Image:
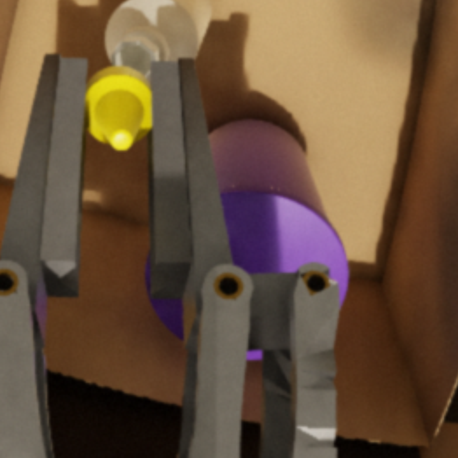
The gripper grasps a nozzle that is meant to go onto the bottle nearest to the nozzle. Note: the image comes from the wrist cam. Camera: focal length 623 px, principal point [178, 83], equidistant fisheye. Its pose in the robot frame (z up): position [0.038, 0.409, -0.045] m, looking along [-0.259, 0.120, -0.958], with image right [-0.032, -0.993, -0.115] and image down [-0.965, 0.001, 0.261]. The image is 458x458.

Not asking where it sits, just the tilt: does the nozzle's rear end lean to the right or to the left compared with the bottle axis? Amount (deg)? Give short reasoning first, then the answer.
Leading end at [118, 99]
30 mm back along its center line: [121, 135]
If it were straight, that would be at [92, 135]
The difference has a component of 28.1 px to the right
At about 4.1 px/mm, that's 28.1 / 4.1 = 6.9 mm
Its rear end leans asin(6.9 / 30) = 13° that way, so its leading end points to the left
So: Right, 13°

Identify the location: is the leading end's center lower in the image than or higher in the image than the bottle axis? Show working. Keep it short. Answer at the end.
Leading end at [118, 99], bottle at [133, 63]
Gap along the axis ≈ 26.5 mm
Pushed straight on, it lands at [135, 76]
Its miss has a component of 12.5 px toward the bottom of the picture
Scale that way ≈ 3.01 px/mm
Offset = 12.5 / 3.01 = 4.2 mm
So: Lower

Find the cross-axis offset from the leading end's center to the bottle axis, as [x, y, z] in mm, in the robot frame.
[4.2, 0.4, 0.0]

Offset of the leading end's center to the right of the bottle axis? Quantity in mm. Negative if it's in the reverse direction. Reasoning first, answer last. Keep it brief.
Leading end at [118, 99], bottle at [133, 63]
Gap along the axis ≈ 26.5 mm
Pushed straight on, it lands at [135, 76]
Its miss has a component of 1.6 px to the right
Scale that way ≈ 3.05 px/mm
Offset = 1.6 / 3.05 = 0.5 mm
So: 0.5

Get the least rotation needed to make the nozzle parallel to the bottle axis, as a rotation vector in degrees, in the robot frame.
[-13, 0, 0]

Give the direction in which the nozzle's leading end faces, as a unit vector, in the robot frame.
[0.00, 0.23, -0.97]

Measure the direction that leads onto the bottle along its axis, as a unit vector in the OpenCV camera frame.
[0.12, -0.26, 0.96]
